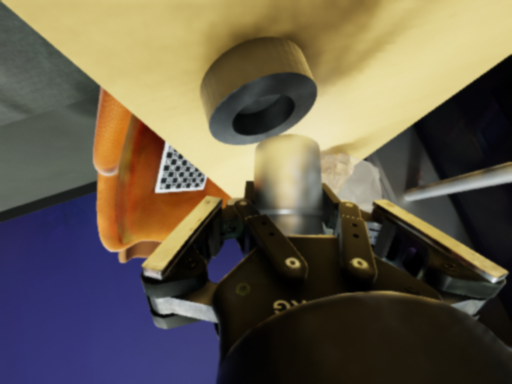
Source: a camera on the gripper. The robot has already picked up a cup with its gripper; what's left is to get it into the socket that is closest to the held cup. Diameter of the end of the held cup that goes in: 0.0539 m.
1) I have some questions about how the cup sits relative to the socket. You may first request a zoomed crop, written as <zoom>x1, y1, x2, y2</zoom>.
<zoom>200, 0, 460, 260</zoom>
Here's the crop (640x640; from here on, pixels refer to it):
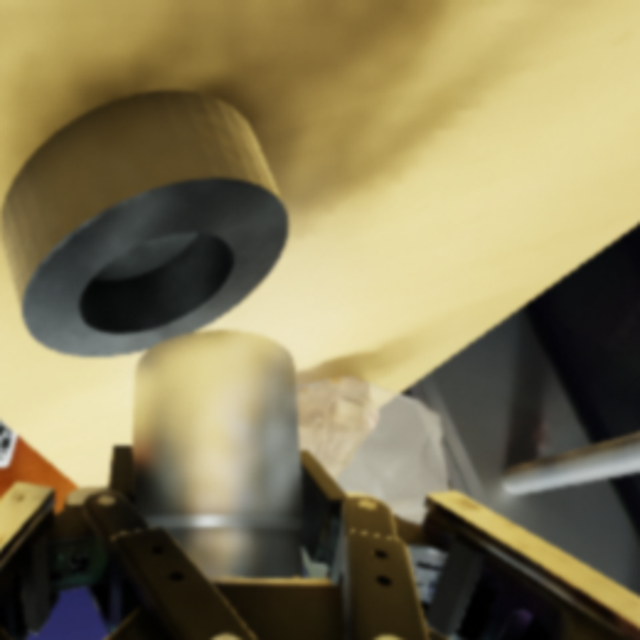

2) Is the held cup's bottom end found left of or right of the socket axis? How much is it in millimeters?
right, 9.9 mm

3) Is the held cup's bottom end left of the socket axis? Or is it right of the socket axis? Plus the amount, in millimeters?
right, 9.9 mm

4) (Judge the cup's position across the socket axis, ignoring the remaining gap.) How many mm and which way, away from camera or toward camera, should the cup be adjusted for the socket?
3.6 mm toward the camera.

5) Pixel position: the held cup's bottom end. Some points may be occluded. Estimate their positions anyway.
(212, 358)

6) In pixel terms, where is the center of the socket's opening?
(156, 290)

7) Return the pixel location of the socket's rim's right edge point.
(233, 257)

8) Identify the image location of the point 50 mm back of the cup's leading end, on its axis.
(214, 504)

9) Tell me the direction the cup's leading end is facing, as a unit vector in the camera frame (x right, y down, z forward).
[0.01, -0.99, 0.16]

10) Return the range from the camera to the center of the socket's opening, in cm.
18.4 cm

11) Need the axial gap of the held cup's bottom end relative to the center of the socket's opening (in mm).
29.5 mm

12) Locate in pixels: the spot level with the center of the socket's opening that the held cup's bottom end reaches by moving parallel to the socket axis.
(185, 283)

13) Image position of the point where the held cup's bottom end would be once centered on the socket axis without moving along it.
(183, 366)

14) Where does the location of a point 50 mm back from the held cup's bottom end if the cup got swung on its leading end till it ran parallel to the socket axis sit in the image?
(263, 497)

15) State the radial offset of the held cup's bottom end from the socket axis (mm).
10.6 mm
